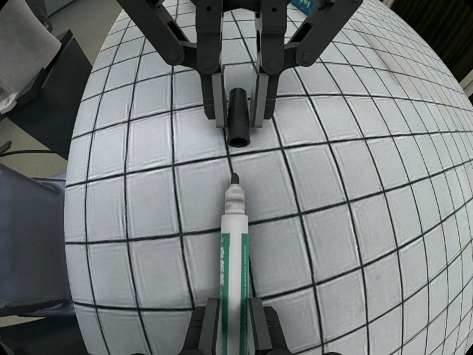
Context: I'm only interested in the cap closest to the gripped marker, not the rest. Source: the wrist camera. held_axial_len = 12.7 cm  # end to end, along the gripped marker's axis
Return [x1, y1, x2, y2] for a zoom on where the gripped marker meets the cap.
[180, 90, 300, 210]
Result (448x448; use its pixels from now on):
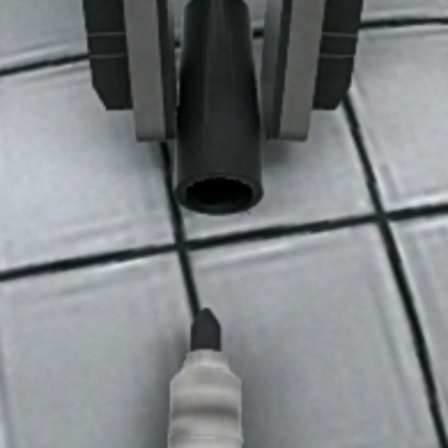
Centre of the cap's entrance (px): (218, 195)
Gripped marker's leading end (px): (206, 308)
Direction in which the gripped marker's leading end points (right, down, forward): [0.00, -0.94, 0.33]
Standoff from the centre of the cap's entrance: 21.9 mm
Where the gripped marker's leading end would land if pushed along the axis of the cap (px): (205, 189)
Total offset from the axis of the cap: 3.2 mm
